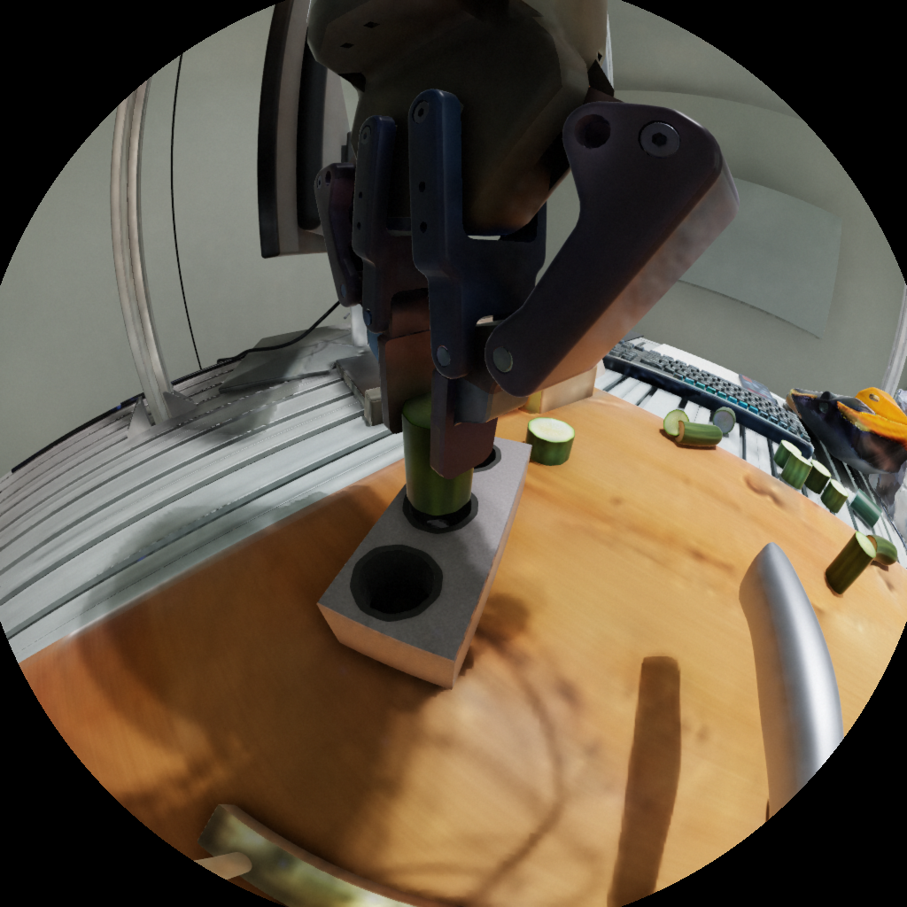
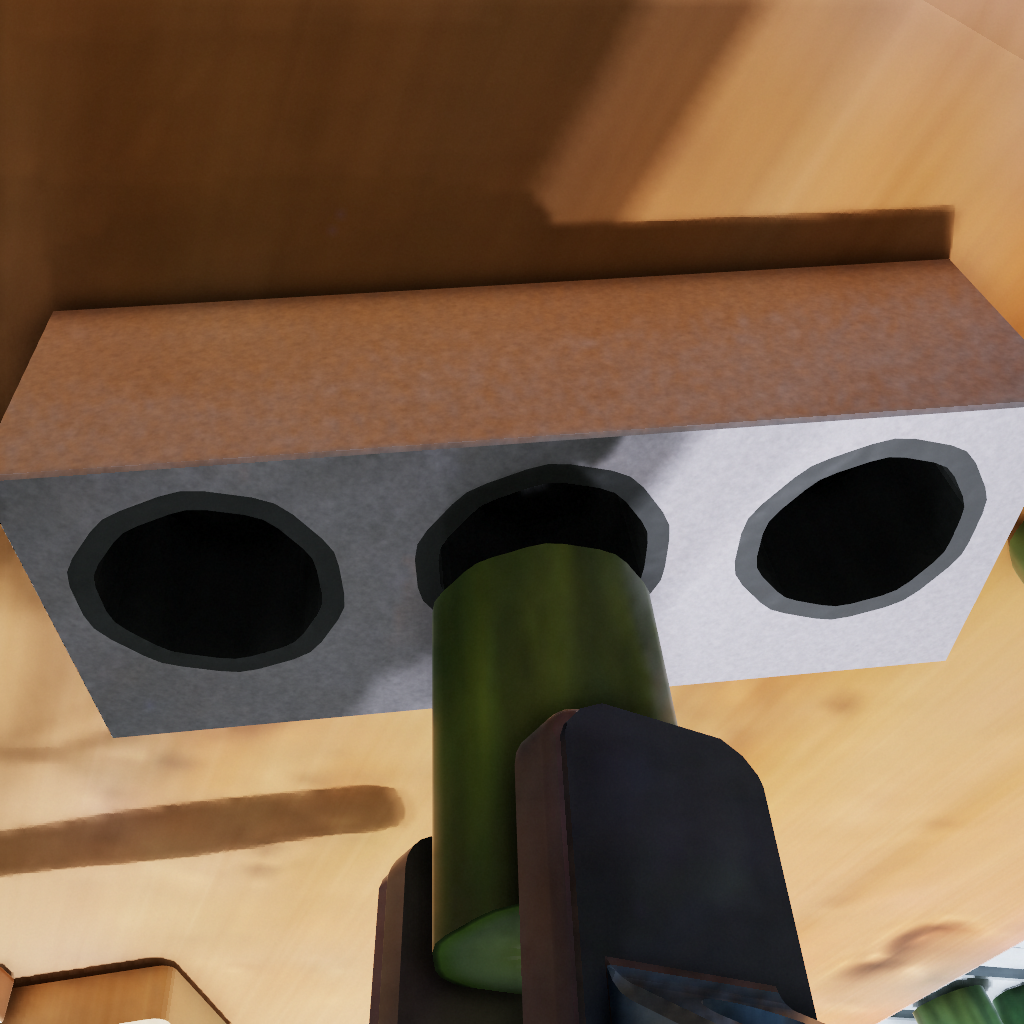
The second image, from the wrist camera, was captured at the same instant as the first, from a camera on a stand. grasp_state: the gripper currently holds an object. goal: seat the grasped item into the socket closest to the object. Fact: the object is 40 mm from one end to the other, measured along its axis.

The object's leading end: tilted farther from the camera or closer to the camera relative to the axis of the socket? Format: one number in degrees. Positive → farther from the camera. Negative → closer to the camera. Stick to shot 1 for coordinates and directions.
+3
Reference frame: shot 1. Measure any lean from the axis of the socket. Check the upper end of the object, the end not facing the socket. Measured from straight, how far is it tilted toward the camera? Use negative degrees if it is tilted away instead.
3°
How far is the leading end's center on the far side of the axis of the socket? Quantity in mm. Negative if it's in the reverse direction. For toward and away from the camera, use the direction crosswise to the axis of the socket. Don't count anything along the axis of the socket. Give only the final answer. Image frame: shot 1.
-1.5
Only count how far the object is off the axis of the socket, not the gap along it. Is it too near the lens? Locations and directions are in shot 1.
Yes
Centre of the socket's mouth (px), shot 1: (440, 504)
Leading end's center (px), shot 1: (438, 490)
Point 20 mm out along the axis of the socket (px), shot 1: (440, 468)
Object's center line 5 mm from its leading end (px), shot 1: (438, 482)
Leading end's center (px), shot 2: (543, 618)
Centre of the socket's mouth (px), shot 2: (545, 563)
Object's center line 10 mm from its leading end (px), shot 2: (550, 686)
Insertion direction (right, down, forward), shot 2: [-0.11, -0.68, 0.73]
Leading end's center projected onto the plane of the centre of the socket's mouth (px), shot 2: (533, 564)
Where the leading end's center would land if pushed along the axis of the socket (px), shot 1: (438, 506)
